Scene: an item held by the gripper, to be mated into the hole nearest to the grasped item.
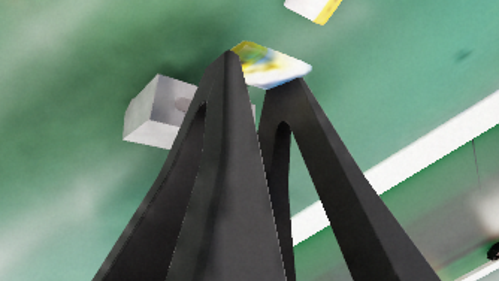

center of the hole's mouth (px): [205, 110]
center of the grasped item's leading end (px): [239, 78]
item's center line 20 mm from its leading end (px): [277, 57]
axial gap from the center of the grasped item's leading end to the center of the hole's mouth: 20.5 mm
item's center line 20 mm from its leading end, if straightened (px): [278, 52]
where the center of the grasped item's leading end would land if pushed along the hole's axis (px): [209, 97]
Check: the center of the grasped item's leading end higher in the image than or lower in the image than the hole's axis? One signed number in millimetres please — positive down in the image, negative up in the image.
-3.8
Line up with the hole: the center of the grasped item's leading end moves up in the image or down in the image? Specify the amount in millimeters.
down, 3.8 mm
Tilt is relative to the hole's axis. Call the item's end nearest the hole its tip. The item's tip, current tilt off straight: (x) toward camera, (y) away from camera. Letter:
y
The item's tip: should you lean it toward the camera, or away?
toward
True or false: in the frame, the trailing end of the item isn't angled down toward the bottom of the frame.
False
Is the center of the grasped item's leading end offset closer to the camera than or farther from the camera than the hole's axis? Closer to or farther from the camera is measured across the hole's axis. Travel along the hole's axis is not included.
farther
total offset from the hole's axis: 6.0 mm
